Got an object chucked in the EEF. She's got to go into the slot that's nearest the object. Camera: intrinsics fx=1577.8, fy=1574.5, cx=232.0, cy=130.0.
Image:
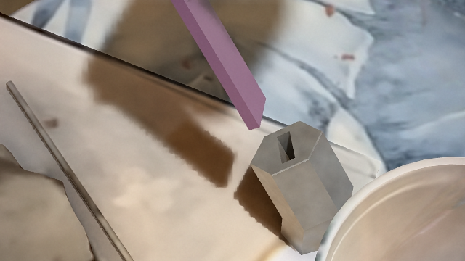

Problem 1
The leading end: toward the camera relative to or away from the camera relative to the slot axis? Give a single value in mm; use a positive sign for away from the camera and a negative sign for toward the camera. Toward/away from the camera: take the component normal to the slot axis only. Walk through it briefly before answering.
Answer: Leading end at [257, 114], slot at [285, 147]
Gap along the axis ≈ 26.4 mm
Pushed straight in, it lands at [284, 159]
Its miss has a component of 9.3 px toward the camera
Scale that way ≈ 1.27 px/mm
Offset = 9.3 / 1.27 = 7.3 mm
Answer: -7.3
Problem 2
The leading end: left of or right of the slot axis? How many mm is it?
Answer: 3.2 mm left
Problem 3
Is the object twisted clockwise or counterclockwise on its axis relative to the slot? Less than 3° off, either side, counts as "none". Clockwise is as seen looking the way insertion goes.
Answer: clockwise
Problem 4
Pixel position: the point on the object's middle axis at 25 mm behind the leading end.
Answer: [231, 69]
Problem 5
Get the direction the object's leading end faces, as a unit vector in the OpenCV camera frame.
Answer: [0.44, 0.73, 0.52]
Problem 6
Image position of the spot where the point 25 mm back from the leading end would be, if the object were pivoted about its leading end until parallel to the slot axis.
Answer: [231, 69]
